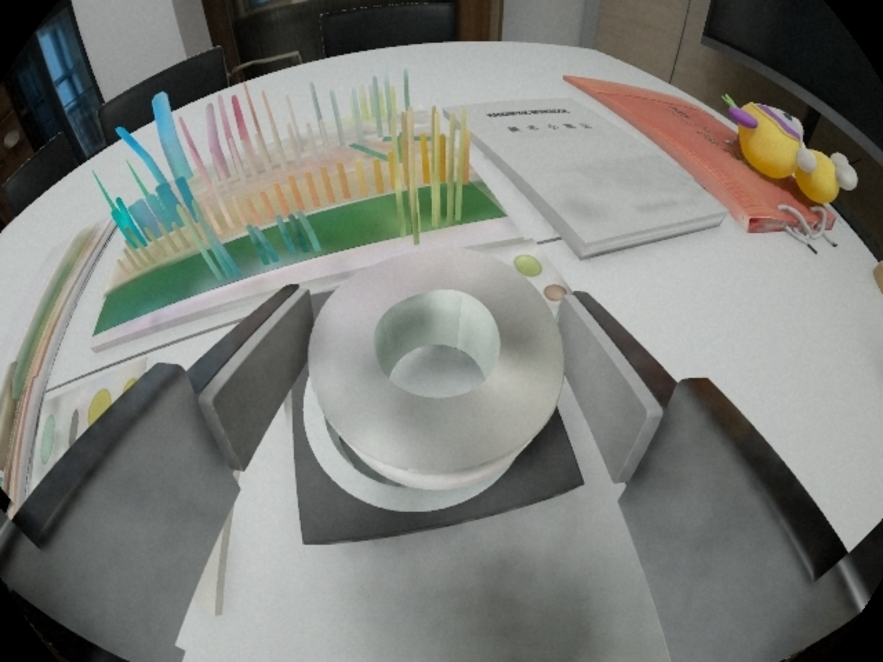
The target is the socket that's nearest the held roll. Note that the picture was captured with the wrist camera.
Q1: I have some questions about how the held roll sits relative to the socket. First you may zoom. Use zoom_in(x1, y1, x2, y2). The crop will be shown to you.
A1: zoom_in(220, 220, 600, 600)
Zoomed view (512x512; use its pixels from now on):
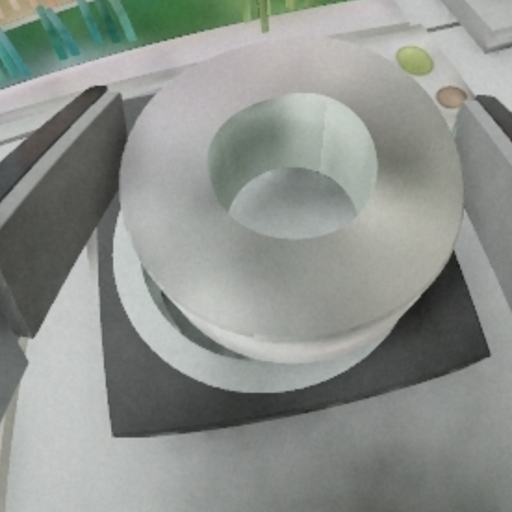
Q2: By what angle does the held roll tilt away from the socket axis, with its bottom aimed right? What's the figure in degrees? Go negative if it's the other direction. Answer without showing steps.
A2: -1.4
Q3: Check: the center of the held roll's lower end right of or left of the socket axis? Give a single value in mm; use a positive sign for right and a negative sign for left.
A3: 8
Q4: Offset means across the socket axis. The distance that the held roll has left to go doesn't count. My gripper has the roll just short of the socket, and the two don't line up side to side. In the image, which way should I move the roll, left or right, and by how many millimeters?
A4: Left, 8 mm
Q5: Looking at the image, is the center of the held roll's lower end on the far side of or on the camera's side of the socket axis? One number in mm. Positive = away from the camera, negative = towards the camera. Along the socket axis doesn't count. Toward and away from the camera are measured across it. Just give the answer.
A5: -4
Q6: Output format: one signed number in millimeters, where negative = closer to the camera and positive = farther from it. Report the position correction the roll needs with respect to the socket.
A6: 4
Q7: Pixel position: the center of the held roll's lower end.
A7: [293, 224]
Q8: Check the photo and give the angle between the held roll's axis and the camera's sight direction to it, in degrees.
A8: 24.1°
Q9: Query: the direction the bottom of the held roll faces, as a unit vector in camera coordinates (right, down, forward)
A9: [-0.01, 0.55, 0.84]
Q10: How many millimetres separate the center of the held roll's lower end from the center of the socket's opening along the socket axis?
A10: 12 mm
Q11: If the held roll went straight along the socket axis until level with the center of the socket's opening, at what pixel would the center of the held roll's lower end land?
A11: [294, 243]
